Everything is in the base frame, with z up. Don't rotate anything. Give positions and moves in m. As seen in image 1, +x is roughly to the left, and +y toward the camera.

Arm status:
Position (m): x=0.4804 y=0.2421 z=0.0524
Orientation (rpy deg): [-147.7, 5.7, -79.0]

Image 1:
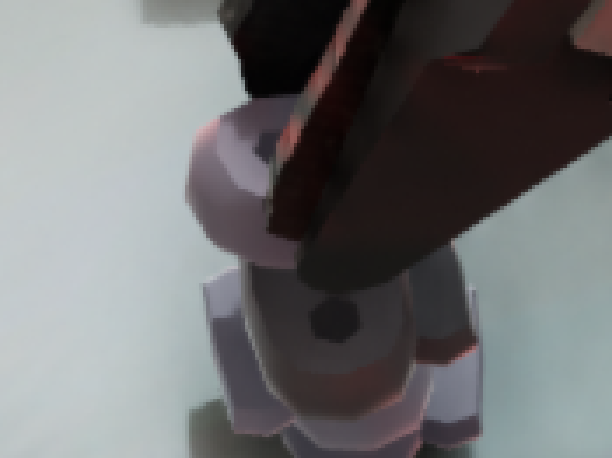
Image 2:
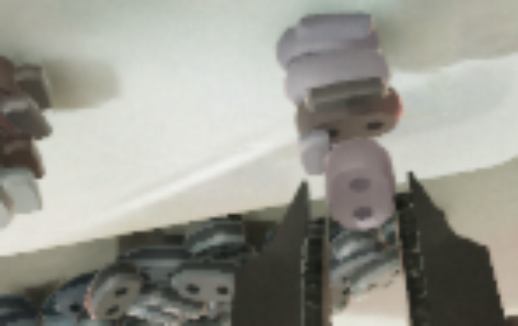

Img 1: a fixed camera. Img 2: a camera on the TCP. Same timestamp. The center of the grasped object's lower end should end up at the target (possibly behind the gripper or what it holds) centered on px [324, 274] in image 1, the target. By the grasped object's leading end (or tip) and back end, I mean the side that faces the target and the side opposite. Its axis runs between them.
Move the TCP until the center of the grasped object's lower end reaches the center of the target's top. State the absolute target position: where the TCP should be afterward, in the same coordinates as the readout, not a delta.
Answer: x=0.4803 y=0.2423 z=0.0436
